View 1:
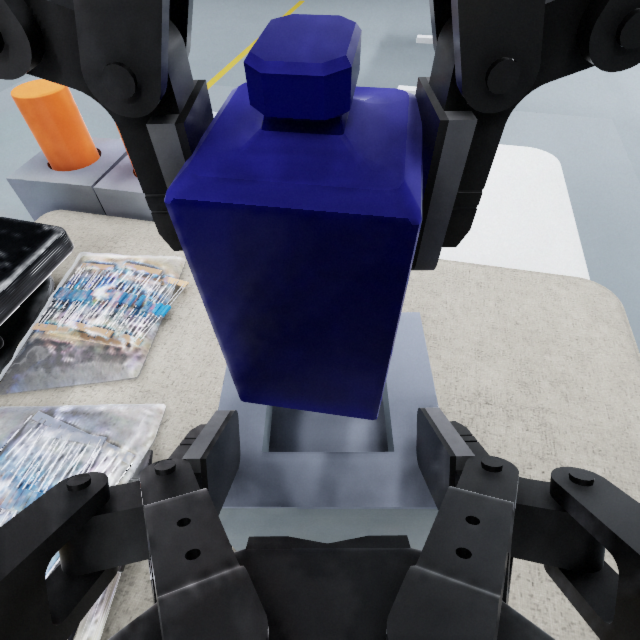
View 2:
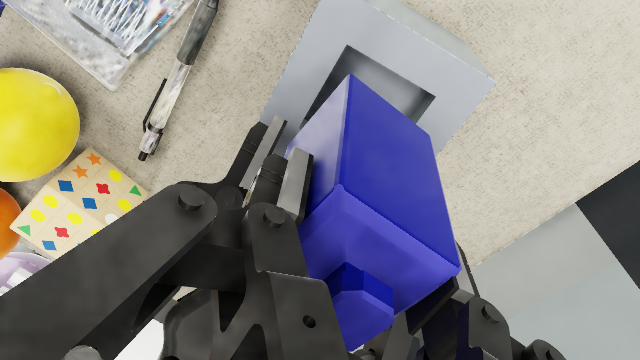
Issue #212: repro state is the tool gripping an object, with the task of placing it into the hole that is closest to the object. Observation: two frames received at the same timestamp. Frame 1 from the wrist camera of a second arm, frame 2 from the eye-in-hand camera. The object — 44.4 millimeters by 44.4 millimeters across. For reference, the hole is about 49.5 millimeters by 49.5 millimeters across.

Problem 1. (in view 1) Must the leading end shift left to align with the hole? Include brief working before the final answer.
Leading end at x=318, y=353, hole at x=327, y=393
Gap along the axis ≈ 30.6 mm
Pushed straight in, it lands at x=320, y=397
Its miss has a component of 7.5 px left
Scale that way ≈ 2.45 px/mm
Offset = 7.5 / 2.45 = 3.1 mm
Answer: no

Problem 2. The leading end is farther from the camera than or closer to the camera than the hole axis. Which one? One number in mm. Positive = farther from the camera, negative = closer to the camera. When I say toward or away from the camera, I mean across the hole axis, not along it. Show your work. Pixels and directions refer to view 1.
View 1: leading end at x=318, y=353, hole at x=327, y=393
View 2: leading end at x=357, y=141, hole at x=364, y=113
Let g be the gap along the axis, d the offset away from view 1's camera, and s the offset to the right in view 1
s ≈ -3.1 mm
In view 1 it looks 13.8 mm out along the axis: 0.5 g + 0.87 d + 0.02 s = 13.8
In view 2 it looks 11.8 mm out along the axis: 0.39 g - 0.78 d + 0.48 s = 11.8
Solving: g = 30.7 mm, d = -1.7 mm
Answer: -1.7

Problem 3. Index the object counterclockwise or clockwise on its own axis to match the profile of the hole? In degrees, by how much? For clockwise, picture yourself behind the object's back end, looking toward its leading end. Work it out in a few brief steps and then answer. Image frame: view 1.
Across its leading end, its midline runs from x=256, y=345 to x=382, y=361
Matched to the hole, that would run from x=255, y=353 to x=381, y=353
So it's rolled about 9° clockwise
Answer: counterclockwise, 9°

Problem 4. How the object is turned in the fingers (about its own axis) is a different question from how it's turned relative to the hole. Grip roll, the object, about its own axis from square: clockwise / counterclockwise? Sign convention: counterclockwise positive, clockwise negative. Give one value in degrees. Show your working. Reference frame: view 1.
Across its leading end, its midline runs from x=256, y=345 to x=382, y=361
Square in the fingers, that would run from x=254, y=355 to x=381, y=352
So it's rolled about 10° clockwise
Answer: -10

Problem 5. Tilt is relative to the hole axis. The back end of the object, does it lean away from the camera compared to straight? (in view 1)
No

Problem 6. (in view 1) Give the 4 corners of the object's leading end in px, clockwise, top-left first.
x=271, y=299, x=385, y=311, x=377, y=422, x=239, y=402

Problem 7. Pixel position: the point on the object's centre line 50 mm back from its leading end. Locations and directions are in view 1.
x=313, y=245

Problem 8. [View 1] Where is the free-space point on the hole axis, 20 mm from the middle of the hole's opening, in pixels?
x=327, y=366

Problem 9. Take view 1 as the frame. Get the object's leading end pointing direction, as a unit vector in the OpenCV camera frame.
[0.02, 0.61, 0.79]

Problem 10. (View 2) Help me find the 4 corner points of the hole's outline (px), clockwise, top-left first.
x=346, y=43, x=436, y=96, x=379, y=173, x=297, y=129

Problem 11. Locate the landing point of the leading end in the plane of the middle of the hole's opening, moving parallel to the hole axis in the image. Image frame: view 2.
x=357, y=113
